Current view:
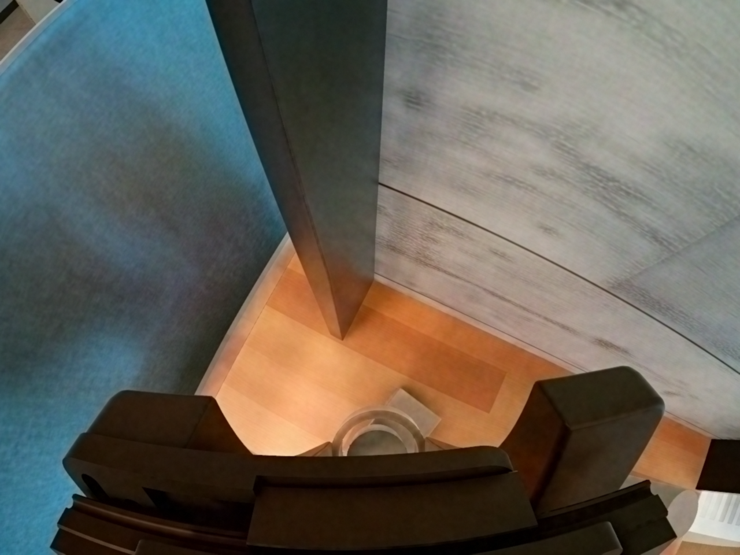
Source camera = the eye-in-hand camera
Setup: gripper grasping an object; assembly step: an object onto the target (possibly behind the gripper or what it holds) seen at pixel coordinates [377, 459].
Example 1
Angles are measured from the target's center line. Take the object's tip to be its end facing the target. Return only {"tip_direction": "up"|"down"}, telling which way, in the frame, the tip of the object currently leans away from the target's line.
{"tip_direction": "up"}
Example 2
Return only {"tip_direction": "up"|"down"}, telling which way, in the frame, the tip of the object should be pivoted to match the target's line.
{"tip_direction": "down"}
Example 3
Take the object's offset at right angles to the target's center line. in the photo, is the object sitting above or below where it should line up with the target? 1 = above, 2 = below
1
